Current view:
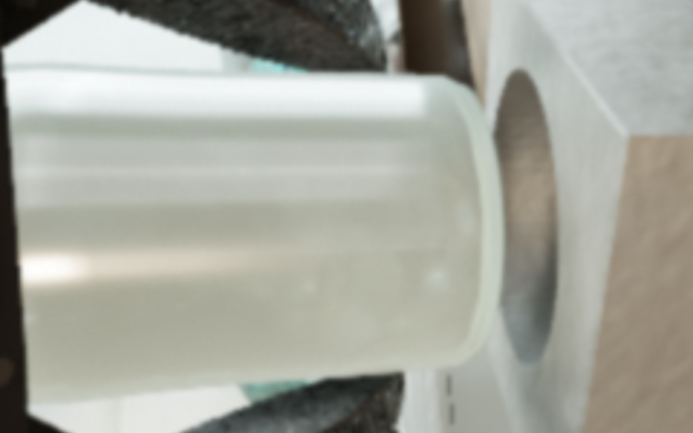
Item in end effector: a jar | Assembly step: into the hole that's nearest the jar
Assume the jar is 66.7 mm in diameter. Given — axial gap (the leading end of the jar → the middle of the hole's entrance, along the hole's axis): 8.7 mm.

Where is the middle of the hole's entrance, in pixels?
(519, 219)

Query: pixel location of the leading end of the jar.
(473, 222)

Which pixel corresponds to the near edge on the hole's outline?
(558, 218)

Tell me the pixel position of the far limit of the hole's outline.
(490, 220)

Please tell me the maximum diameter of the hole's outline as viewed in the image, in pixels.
299 px

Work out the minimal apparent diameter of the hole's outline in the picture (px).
68 px

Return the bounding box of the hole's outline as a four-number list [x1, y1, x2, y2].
[490, 69, 558, 368]

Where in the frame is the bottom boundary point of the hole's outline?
(524, 366)

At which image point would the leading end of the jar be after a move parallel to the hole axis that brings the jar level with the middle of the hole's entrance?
(509, 221)

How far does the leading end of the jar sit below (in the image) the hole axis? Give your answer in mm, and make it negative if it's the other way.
0.3

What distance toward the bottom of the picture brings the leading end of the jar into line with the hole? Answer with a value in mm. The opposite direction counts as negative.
-0.3

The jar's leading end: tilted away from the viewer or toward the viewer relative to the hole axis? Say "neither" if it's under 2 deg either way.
away

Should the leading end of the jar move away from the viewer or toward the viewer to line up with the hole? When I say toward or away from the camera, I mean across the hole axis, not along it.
toward
